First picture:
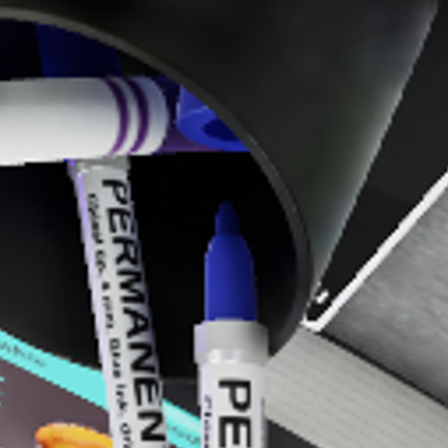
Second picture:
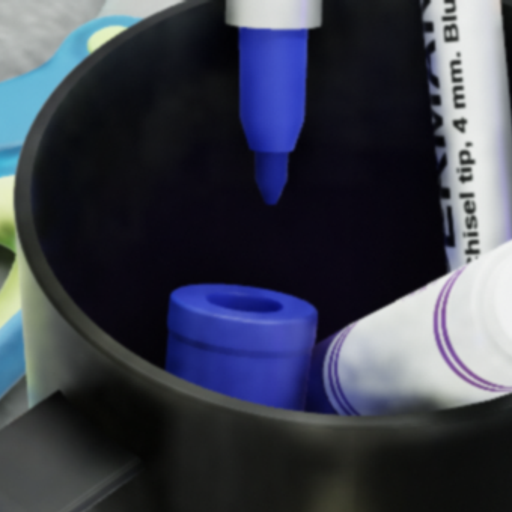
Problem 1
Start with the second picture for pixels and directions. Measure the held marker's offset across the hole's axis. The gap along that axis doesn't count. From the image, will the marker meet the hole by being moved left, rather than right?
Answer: Yes

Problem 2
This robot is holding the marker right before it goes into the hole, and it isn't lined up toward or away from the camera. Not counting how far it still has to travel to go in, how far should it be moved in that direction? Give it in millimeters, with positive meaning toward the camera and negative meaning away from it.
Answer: +1.5 mm

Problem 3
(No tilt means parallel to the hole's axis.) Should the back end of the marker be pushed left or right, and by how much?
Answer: Right, 5.3°

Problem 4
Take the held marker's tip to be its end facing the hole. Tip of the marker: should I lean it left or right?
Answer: Left.
